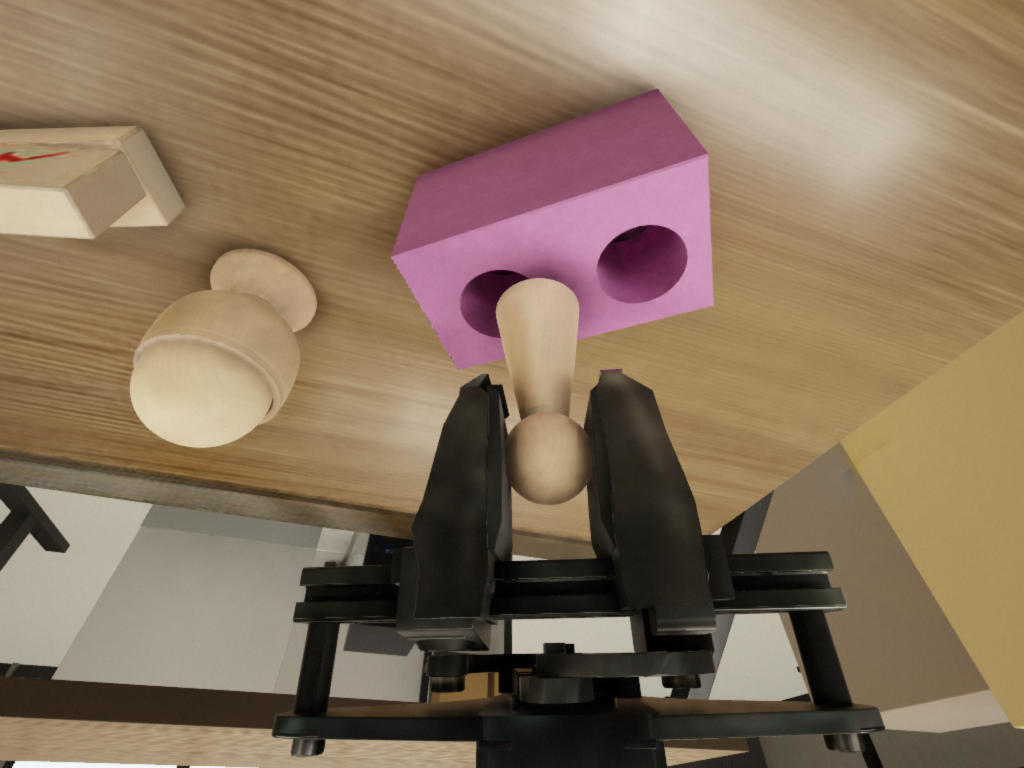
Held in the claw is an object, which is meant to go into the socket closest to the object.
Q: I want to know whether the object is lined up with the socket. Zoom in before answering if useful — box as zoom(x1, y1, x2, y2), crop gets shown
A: zoom(370, 160, 780, 570)
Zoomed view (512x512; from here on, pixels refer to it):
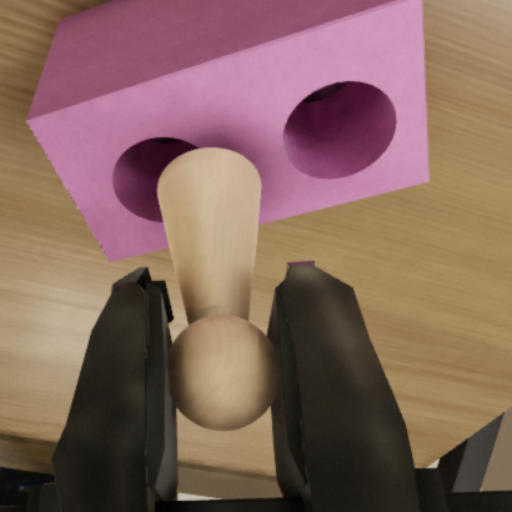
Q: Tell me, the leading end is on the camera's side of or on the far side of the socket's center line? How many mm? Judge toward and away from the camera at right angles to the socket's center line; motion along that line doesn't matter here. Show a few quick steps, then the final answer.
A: Leading end at (209, 189), socket at (164, 182)
Gap along the axis ≈ 4.7 mm
Pushed straight in, it lands at (208, 177)
Its miss has a component of 3.5 px towards the camera
Scale that way ≈ 3.38 px/mm
Offset = 3.5 / 3.38 = 1.0 mm
Answer: camera's side, 1.0 mm
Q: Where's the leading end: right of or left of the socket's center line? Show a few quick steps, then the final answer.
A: Leading end at (209, 189), socket at (164, 182)
Gap along the axis ≈ 4.7 mm
Pushed straight in, it lands at (208, 177)
Its miss has a component of 44.0 px right
Scale that way ≈ 4.14 px/mm
Offset = 44.0 / 4.14 = 10.6 mm
Answer: right
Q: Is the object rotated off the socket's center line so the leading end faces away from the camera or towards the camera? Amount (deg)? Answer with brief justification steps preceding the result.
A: If it were straight, the object would be seen about 37° from end-on
It's seen about 40° from end-on
Its tail end leans 40 - 37 = 3° away from the camera, so its leading end points towards the camera
Answer: towards, 3 deg
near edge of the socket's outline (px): (161, 137)
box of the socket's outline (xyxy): [112, 137, 216, 222]
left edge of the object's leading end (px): (157, 191)
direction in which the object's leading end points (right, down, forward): [-0.01, -0.75, 0.66]
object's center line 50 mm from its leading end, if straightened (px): (220, 364)
